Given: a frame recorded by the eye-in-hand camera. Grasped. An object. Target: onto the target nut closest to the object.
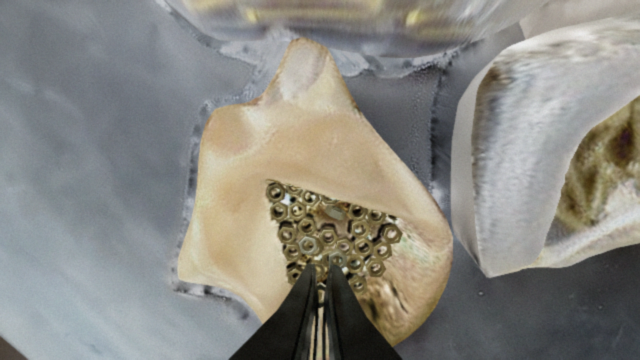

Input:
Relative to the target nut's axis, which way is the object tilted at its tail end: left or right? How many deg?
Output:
0°
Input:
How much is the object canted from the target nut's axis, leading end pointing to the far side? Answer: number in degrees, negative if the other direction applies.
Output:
17
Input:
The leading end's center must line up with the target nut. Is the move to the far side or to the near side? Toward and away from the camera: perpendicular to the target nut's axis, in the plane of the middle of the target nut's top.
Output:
near side
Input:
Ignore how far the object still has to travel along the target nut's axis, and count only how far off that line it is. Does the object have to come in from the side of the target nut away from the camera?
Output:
Yes
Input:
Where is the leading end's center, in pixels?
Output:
(320, 293)
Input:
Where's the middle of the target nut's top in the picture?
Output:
(315, 271)
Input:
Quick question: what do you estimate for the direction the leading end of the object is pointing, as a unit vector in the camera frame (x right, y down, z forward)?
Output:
[0.01, 0.19, 0.98]
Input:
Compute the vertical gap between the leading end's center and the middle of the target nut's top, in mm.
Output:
11.2
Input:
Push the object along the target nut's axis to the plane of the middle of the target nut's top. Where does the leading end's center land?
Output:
(321, 279)
